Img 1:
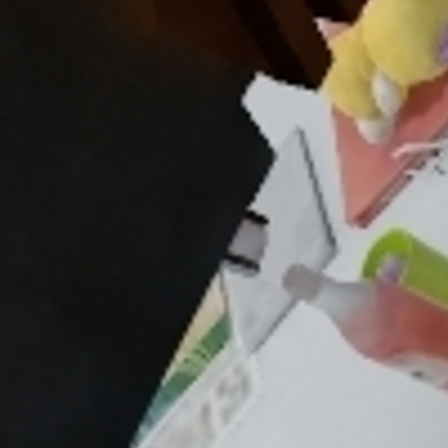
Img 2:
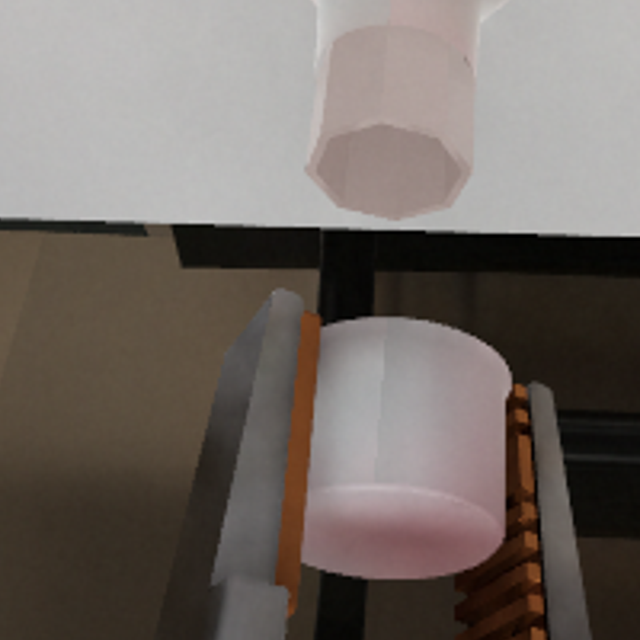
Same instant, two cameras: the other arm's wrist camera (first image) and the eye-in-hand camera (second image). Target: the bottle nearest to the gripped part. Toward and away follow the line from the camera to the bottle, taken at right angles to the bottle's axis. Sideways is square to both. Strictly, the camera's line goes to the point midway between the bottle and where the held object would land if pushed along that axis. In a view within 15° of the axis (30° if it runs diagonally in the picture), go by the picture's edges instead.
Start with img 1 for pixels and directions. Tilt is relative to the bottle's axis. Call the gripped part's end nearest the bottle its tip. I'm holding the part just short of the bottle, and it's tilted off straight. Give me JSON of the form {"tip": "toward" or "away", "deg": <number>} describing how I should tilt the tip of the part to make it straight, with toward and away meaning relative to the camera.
{"tip": "away", "deg": 2}
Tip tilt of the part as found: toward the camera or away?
As found, the tip is tilted 2° toward the camera.
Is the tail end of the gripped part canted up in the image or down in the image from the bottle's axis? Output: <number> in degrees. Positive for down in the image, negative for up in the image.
4
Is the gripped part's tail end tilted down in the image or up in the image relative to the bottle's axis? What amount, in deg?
down, 4 deg
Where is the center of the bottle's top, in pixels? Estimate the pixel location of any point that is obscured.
[291, 276]
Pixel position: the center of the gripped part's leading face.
[257, 247]
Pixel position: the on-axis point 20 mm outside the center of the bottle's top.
[265, 263]
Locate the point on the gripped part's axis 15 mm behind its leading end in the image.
[237, 238]
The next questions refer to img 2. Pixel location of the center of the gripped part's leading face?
[395, 382]
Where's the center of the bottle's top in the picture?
[388, 172]
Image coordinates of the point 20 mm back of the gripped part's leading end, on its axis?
[385, 522]
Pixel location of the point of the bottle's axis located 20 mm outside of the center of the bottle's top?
[379, 289]
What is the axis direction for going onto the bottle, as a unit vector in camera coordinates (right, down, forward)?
[0.02, -0.86, 0.51]
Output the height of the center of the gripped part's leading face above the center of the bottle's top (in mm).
30.4 mm
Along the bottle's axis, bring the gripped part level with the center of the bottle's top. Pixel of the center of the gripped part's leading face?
[407, 202]
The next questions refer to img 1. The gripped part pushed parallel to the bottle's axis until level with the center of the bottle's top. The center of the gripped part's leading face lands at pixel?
[295, 267]
